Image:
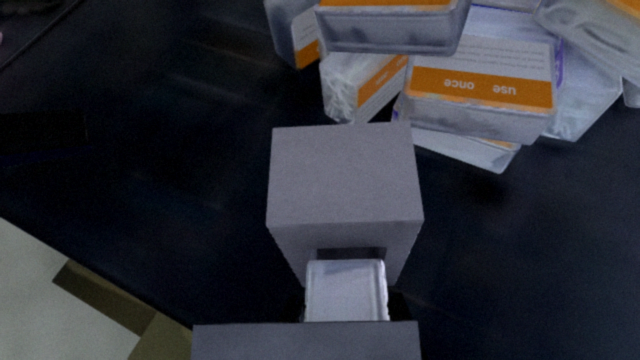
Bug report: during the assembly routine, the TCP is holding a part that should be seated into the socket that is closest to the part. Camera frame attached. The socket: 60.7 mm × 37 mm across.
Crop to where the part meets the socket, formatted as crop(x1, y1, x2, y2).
crop(250, 190, 420, 360)
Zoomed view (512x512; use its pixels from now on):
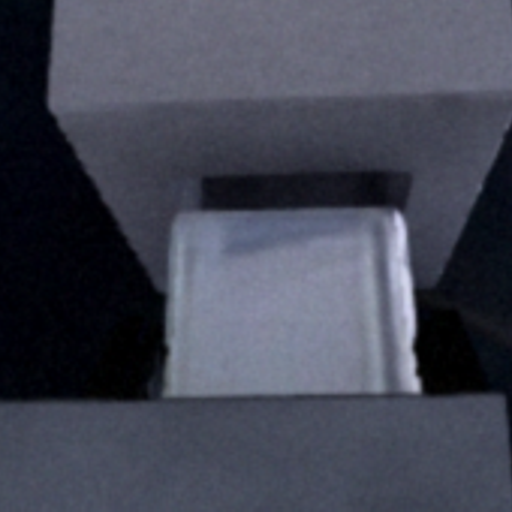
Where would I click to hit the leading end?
[294, 281]
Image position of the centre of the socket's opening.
[292, 226]
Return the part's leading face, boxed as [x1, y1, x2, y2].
[175, 197, 397, 348]
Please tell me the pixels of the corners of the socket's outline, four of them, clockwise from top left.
[165, 176], [415, 169], [390, 265], [201, 269]
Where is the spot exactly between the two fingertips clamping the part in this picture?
[292, 409]
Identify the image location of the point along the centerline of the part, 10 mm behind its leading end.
[296, 340]
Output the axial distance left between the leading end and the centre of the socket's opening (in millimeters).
10
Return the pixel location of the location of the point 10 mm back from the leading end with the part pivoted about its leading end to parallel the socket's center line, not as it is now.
[296, 344]
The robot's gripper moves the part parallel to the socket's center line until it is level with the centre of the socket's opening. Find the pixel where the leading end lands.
[292, 223]
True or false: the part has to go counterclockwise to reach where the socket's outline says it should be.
False.
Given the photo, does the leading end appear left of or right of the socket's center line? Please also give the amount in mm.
0 mm
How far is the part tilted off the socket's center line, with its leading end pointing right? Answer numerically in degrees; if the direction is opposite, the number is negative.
0
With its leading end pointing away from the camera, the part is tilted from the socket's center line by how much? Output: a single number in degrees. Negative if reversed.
13
